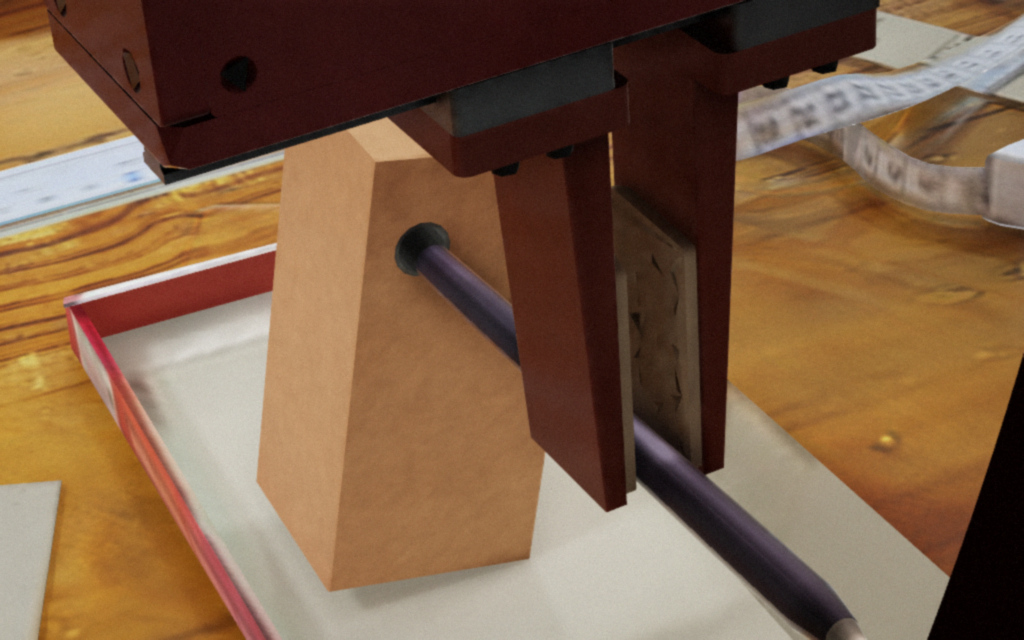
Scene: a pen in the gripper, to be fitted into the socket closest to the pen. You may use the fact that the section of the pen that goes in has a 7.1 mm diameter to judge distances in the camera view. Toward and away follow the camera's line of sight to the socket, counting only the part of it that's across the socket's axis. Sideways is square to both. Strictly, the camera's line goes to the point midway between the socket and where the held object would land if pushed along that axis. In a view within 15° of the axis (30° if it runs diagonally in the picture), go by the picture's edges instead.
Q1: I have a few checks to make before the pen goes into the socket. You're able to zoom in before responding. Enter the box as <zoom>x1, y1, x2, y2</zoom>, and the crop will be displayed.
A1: <zoom>380, 200, 530, 350</zoom>
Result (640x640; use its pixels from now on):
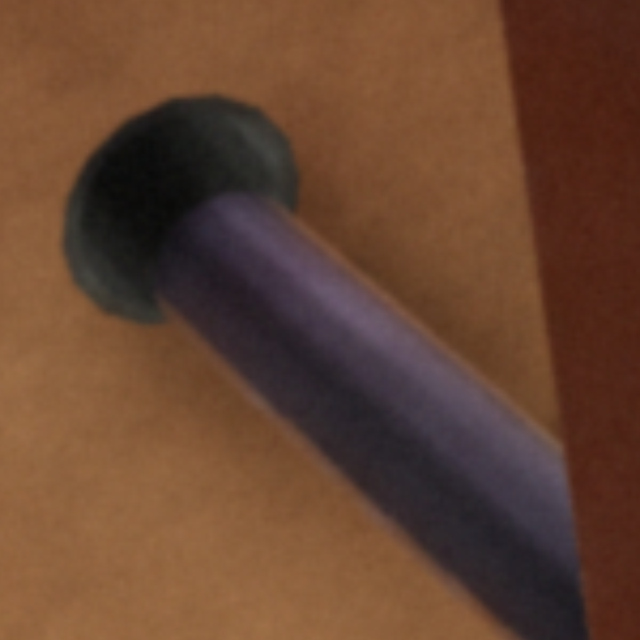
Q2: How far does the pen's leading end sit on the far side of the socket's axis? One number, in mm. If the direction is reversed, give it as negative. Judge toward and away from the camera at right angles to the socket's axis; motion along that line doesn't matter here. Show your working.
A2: Leading end at x=213, y=253, socket at x=181, y=210
Gap along the axis ≈ 0.6 mm
Pushed straight in, it lands at x=207, y=246
Its miss has a component of 44.6 px to the far side
Scale that way ≈ 19.81 px/mm
Offset = 44.6 / 19.81 = 2.3 mm
=> 2.3
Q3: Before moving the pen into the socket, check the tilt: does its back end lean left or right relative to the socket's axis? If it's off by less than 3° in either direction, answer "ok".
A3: right
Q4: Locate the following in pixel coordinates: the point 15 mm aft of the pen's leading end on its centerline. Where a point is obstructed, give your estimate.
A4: x=385, y=410
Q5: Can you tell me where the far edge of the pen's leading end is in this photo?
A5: x=256, y=302
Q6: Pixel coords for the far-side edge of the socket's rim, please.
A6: x=239, y=277
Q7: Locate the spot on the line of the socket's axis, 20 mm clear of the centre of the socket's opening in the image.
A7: x=384, y=443
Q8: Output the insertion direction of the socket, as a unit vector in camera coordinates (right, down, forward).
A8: [-0.42, -0.47, 0.77]
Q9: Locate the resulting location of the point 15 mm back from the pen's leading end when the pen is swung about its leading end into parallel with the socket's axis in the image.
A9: x=365, y=427
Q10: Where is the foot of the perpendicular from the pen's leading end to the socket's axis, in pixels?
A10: x=187, y=217
